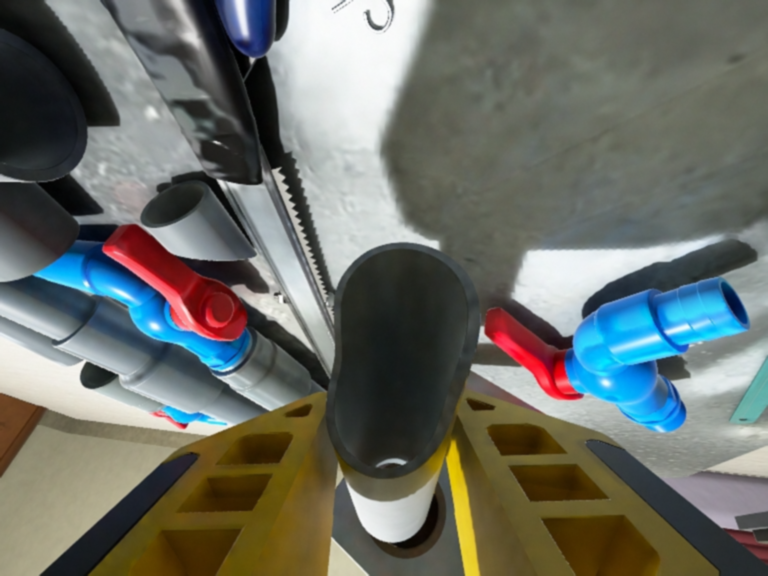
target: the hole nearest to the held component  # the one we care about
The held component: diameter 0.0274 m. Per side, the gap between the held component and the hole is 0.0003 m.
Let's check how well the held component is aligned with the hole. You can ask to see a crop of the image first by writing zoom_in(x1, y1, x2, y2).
zoom_in(230, 356, 450, 576)
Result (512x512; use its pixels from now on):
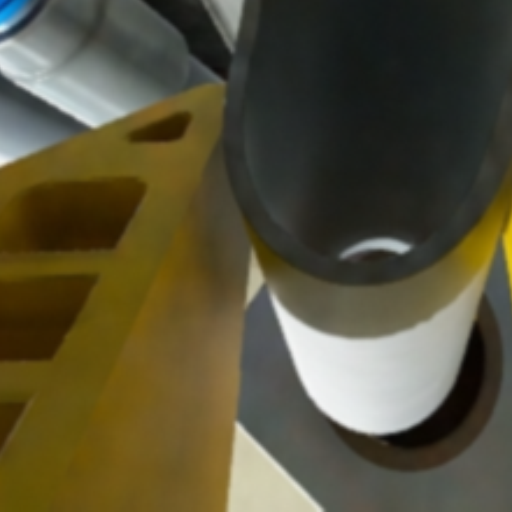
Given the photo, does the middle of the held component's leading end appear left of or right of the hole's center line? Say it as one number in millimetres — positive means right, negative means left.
-2.5
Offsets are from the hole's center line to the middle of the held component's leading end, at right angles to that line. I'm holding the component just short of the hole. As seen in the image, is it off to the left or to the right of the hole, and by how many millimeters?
To the left, 2.5 mm
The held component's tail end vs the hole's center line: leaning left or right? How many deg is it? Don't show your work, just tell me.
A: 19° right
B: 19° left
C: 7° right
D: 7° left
C
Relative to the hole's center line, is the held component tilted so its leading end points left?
yes
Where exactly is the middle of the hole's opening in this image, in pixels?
(405, 350)
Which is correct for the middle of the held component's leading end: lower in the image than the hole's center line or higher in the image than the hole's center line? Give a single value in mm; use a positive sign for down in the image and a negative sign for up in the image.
-1.1
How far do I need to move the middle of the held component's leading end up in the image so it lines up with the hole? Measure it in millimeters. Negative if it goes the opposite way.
-1.1
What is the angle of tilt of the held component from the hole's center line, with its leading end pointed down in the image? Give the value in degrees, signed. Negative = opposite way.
7
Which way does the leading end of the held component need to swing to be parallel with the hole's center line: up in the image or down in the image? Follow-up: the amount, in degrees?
up, 7°
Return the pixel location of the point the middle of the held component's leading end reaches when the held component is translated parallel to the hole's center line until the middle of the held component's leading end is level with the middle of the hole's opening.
(391, 343)
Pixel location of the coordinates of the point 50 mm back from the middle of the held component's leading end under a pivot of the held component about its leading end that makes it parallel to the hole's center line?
(323, 273)
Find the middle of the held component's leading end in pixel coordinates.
(377, 329)
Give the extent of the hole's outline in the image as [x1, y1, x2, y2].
[328, 263, 485, 447]
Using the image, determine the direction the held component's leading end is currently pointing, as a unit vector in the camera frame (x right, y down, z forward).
[0.02, 0.69, 0.73]
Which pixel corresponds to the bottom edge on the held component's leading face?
(378, 434)
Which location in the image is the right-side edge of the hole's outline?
(484, 349)
